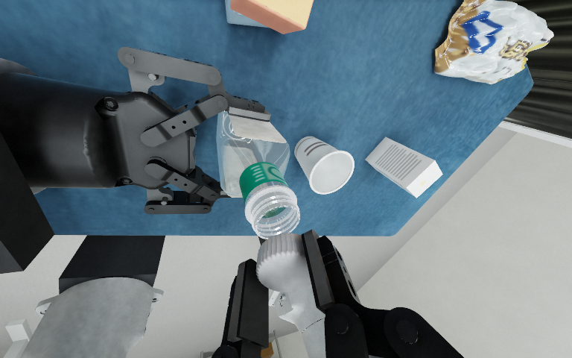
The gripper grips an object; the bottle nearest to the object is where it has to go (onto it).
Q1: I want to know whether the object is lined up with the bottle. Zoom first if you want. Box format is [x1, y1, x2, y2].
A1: [200, 170, 330, 300]
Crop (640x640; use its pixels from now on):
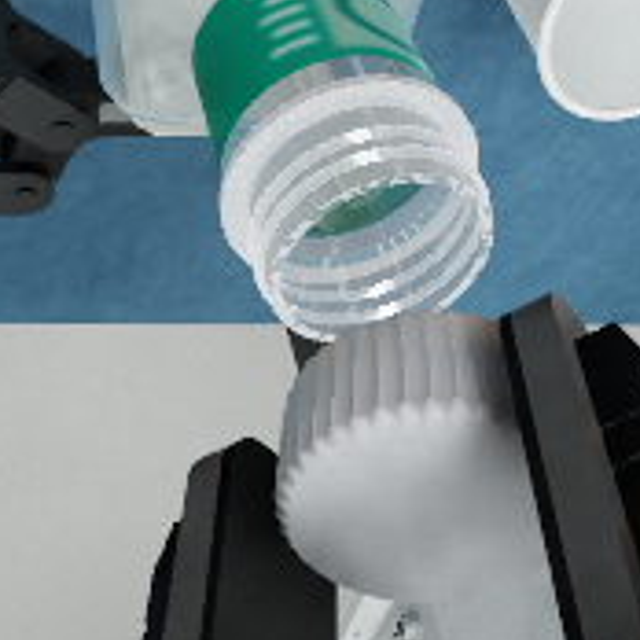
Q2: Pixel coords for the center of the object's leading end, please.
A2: [429, 413]
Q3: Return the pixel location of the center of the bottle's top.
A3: [386, 263]
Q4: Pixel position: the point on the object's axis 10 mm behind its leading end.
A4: [433, 485]
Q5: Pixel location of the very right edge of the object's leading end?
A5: [570, 382]
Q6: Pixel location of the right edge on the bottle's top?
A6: [493, 216]
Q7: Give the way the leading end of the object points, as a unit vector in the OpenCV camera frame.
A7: [-0.04, -0.47, 0.88]
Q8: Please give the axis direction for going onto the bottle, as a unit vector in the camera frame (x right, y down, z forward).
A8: [-0.34, -0.55, 0.76]
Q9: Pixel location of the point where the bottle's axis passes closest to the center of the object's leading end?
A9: [420, 345]
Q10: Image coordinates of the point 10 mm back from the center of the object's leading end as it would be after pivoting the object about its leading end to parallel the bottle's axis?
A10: [458, 487]
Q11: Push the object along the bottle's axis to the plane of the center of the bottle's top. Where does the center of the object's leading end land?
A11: [396, 332]
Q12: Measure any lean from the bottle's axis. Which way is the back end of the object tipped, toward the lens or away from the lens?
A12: Toward the lens
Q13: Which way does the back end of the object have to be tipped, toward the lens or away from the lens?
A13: Away from the lens
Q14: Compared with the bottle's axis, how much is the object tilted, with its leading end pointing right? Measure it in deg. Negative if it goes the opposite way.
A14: 15.2
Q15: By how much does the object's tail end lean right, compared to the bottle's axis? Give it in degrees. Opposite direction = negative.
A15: -15.2
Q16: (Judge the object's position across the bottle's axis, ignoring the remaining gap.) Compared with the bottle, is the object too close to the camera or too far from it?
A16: Too far
